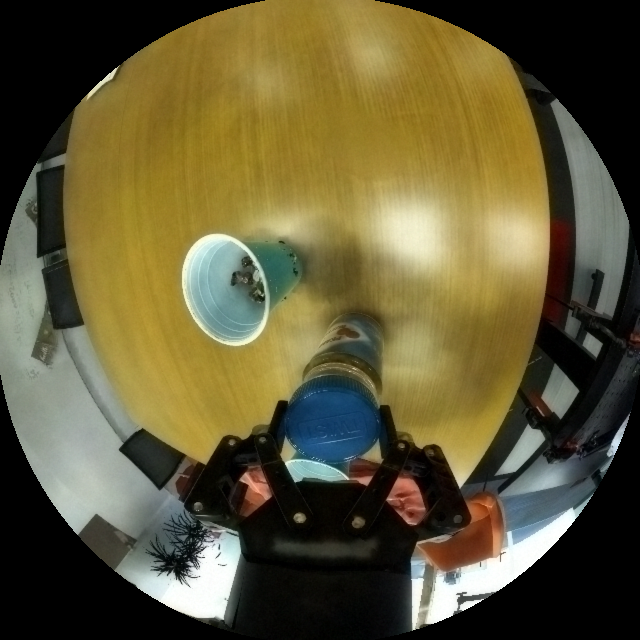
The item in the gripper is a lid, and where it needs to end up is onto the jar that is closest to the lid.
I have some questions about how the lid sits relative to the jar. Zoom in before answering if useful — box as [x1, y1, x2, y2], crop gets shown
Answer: [270, 340, 410, 480]
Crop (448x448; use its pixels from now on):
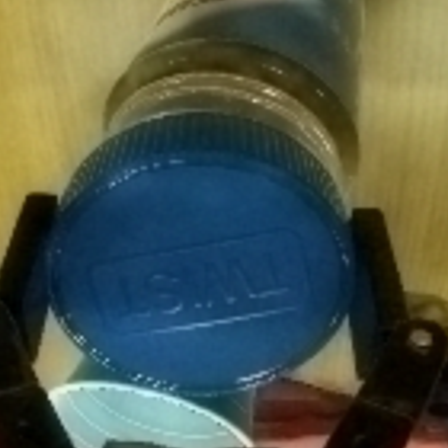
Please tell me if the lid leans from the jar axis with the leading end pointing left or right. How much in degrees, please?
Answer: Left, 8°
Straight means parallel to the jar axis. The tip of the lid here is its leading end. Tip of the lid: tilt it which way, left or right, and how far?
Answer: 8° to the right
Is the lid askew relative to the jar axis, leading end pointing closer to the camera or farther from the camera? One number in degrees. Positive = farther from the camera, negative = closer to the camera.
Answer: 16
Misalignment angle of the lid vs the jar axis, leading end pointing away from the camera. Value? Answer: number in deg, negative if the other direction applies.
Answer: 16
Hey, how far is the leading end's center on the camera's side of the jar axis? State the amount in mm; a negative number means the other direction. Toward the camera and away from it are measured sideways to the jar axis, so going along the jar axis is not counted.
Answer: -0.5
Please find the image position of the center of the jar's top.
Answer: (209, 207)
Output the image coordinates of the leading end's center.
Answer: (201, 242)
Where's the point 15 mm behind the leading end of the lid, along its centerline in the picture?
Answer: (199, 278)
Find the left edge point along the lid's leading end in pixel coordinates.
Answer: (58, 207)
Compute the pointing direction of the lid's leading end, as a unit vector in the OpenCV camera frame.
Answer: [0.08, -0.16, 0.98]
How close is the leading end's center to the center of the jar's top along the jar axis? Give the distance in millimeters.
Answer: 12.3 mm
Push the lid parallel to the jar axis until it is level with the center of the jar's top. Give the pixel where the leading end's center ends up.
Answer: (211, 209)
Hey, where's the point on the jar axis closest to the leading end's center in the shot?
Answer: (198, 241)
